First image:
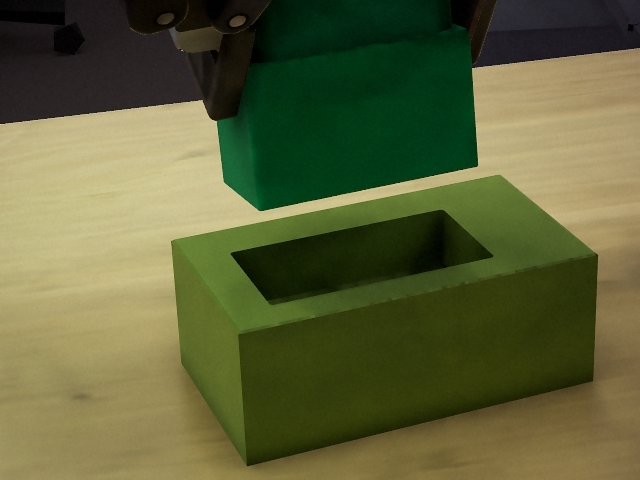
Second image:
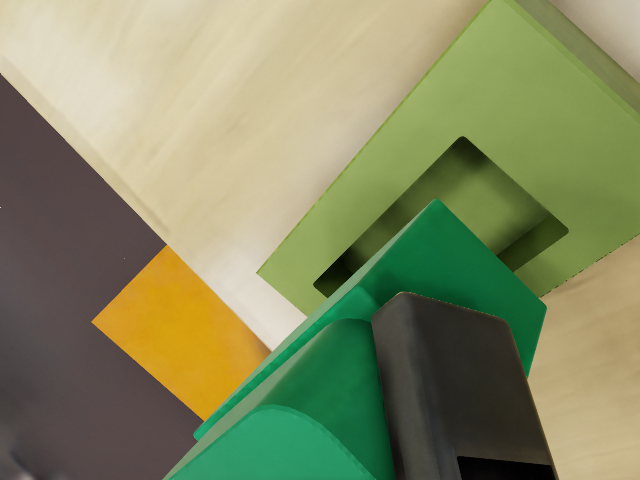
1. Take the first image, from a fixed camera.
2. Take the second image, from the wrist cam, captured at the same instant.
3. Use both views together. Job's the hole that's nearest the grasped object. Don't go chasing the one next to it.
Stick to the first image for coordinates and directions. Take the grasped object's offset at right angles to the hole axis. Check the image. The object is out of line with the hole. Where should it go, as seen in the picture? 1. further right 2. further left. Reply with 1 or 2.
1

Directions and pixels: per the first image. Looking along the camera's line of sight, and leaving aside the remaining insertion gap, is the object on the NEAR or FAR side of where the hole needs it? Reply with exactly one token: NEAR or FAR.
NEAR

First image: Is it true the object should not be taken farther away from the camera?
No

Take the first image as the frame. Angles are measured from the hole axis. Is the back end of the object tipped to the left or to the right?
left

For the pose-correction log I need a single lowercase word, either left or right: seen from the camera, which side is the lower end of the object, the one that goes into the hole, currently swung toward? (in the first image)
right

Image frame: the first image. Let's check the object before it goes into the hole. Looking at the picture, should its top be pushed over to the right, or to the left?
Right

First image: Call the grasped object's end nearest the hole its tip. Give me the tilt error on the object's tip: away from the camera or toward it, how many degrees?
Toward the camera, 7.1°
